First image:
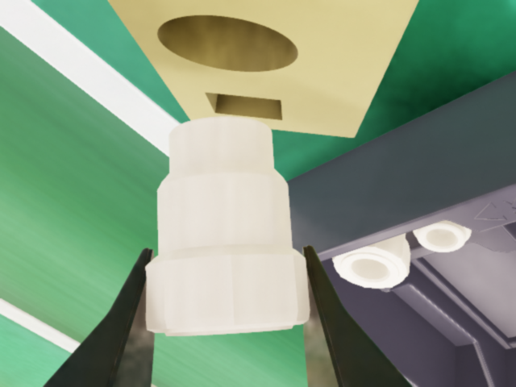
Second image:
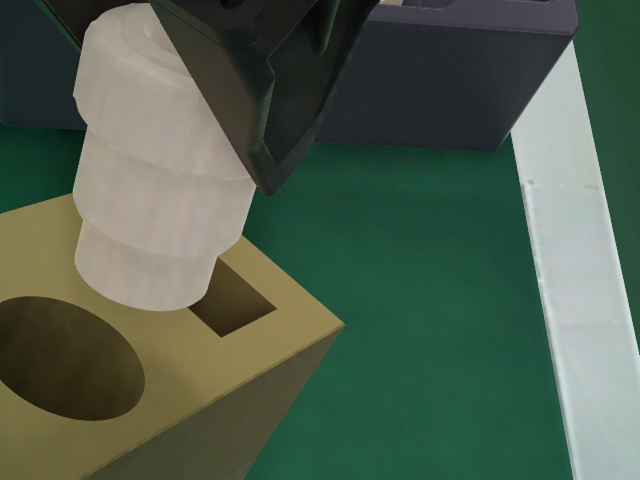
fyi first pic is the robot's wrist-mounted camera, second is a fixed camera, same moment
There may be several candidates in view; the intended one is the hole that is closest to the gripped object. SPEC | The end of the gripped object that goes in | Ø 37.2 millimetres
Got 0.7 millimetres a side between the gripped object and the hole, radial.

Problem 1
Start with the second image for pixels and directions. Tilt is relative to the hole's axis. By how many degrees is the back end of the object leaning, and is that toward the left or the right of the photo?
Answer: 12°, toward the left.
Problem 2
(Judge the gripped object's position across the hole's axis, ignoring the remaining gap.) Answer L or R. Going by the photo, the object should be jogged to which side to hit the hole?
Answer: L
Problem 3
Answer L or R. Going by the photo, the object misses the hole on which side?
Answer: R
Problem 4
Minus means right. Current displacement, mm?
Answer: -6 mm
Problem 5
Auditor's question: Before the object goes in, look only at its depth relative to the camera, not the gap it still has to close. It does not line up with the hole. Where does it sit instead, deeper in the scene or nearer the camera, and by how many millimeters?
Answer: Deeper in the scene, 11 mm
